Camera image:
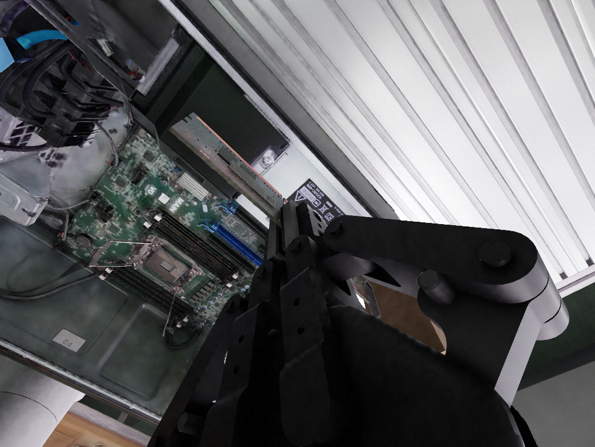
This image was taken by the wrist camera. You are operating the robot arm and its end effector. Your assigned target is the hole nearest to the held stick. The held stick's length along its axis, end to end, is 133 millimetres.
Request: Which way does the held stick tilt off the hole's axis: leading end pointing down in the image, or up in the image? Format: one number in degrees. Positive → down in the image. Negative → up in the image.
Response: 0

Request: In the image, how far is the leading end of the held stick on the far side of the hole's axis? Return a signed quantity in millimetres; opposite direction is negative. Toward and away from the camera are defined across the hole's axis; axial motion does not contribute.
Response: -10.9

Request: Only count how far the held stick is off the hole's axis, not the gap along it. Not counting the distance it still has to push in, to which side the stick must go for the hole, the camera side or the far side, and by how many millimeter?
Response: To the far side, 10.9 mm.

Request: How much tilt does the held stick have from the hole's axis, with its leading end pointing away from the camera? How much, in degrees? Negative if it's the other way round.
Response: 6

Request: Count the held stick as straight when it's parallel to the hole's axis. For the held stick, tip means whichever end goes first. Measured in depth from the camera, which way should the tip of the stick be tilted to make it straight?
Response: Toward the camera
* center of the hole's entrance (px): [371, 298]
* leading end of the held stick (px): [362, 284]
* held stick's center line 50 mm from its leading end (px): [310, 236]
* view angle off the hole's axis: 50 degrees
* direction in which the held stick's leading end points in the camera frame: [0.67, 0.61, 0.42]
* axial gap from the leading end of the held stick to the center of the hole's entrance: 21.2 mm
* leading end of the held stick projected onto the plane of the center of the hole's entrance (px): [382, 302]
